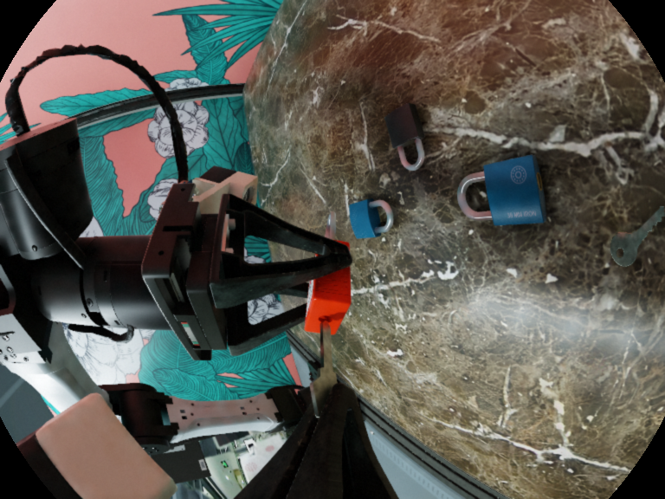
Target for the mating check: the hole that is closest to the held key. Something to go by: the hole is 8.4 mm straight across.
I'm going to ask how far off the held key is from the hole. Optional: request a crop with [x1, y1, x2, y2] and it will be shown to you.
[290, 300, 390, 400]
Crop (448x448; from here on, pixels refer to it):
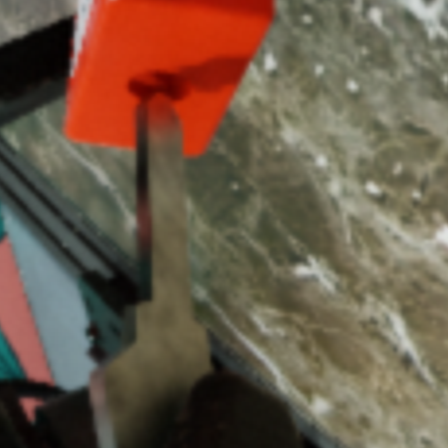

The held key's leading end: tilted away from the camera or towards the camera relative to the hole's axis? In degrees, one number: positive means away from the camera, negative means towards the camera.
1
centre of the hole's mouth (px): (159, 87)
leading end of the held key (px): (157, 96)
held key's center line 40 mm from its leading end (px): (169, 404)
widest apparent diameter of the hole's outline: 66 px
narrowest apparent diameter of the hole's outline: 32 px
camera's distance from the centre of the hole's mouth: 14.6 cm
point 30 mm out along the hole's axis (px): (149, 311)
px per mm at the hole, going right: 8.0
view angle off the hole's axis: 61 deg
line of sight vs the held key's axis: 60 deg
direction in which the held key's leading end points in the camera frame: [-0.05, -0.69, 0.72]
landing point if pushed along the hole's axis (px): (158, 85)
